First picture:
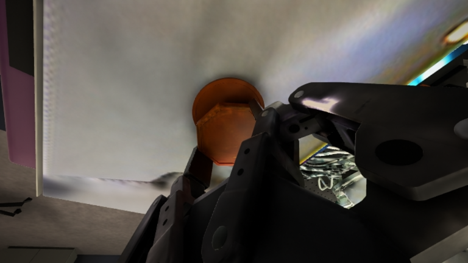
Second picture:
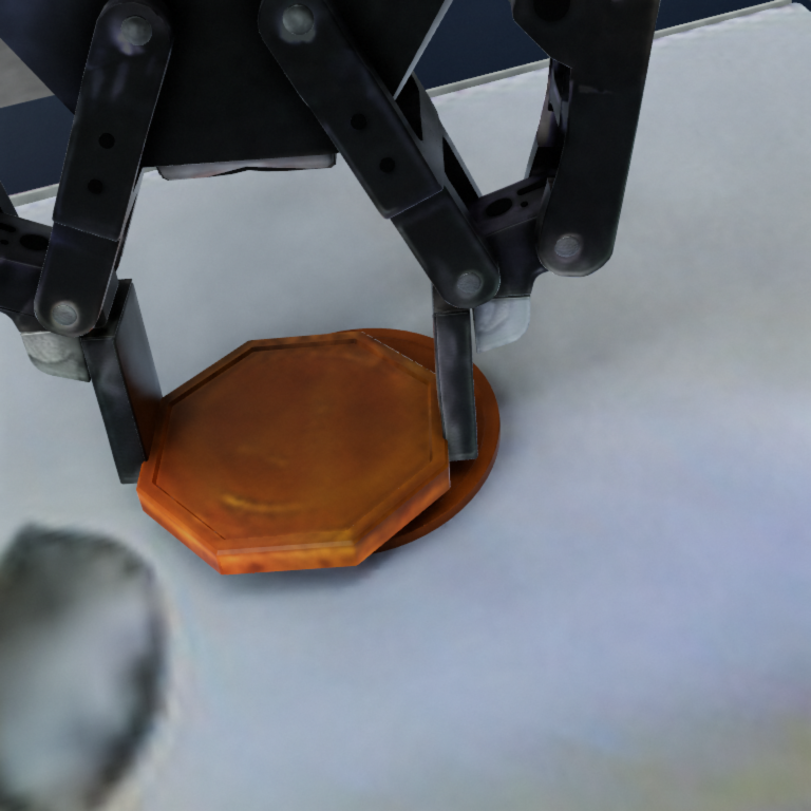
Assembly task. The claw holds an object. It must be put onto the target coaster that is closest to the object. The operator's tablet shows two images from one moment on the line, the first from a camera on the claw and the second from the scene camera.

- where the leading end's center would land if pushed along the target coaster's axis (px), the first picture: [231, 130]
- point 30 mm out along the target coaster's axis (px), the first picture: [231, 135]
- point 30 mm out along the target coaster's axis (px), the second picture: [327, 330]

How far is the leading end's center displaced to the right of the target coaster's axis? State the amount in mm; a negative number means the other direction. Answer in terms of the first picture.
+0.3
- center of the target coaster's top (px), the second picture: [350, 428]
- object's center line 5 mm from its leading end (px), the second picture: [296, 438]
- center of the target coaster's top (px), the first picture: [229, 115]
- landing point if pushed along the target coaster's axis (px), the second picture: [307, 481]
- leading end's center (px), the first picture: [232, 135]

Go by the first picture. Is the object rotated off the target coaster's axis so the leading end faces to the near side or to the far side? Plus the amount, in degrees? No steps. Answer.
far side, 5°

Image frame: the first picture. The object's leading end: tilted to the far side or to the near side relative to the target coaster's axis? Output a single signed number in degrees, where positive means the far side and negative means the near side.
+5
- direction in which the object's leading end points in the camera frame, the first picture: [-0.08, -0.50, 0.86]

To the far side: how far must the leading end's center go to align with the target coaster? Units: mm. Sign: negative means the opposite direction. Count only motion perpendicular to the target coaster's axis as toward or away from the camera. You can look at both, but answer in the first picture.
-17.1

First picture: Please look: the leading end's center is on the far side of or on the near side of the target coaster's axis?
far side
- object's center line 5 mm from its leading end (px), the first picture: [232, 138]
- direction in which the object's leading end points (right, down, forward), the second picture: [0.08, 0.74, 0.67]
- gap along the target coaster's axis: 8.3 mm
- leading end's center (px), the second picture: [300, 455]
